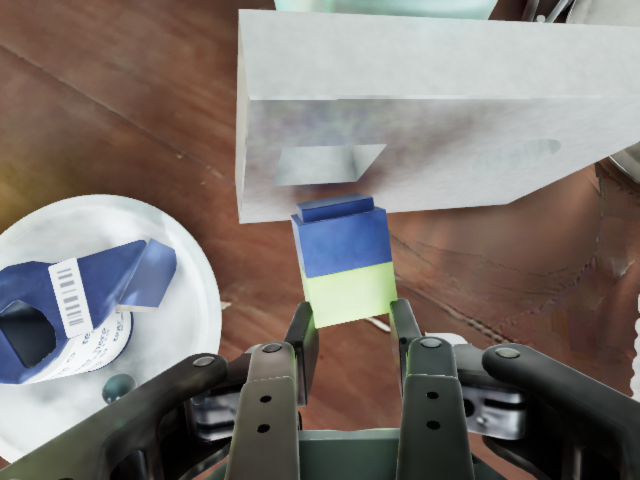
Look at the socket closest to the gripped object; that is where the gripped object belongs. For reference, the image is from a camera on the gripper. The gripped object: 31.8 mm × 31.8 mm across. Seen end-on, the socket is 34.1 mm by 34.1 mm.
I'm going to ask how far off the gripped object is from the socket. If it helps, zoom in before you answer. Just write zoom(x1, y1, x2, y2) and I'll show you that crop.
zoom(190, 100, 480, 390)
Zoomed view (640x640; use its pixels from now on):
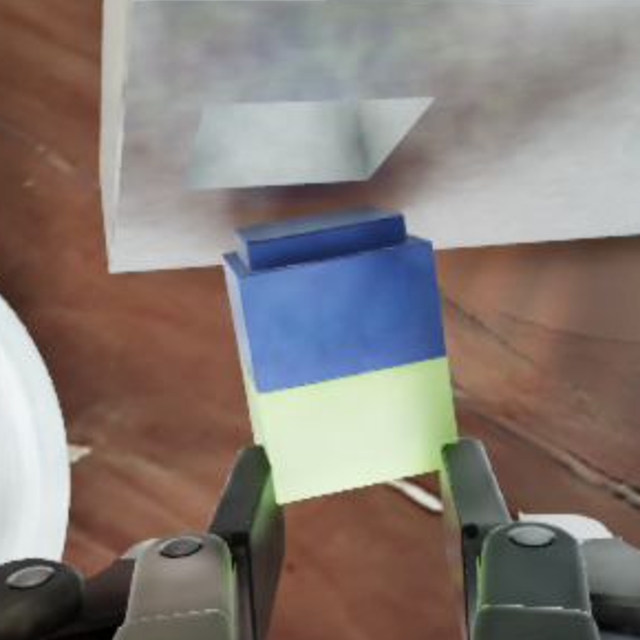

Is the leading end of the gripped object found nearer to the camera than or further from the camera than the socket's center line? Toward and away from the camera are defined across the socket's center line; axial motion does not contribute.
further

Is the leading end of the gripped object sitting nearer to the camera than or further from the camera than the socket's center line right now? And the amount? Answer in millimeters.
further, 14.2 mm

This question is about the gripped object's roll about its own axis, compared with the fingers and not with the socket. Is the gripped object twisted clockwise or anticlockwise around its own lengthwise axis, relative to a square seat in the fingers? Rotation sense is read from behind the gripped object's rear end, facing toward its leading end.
clockwise

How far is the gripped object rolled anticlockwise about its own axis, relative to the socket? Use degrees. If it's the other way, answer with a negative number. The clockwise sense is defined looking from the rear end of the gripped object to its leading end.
7

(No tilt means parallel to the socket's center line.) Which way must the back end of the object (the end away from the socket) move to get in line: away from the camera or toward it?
Toward it

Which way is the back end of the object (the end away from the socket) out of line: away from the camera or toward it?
Away from the camera

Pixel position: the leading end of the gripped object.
[313, 222]

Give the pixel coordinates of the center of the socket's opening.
[297, 147]

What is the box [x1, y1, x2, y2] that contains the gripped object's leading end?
[231, 204, 408, 243]

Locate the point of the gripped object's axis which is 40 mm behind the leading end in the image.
[347, 438]

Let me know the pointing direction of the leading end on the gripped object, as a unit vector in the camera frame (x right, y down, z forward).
[-0.16, -0.97, -0.20]

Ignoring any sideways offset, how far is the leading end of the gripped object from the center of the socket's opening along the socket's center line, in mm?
8.5 mm

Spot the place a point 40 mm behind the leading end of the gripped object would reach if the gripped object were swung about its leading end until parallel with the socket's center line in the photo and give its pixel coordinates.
[346, 452]
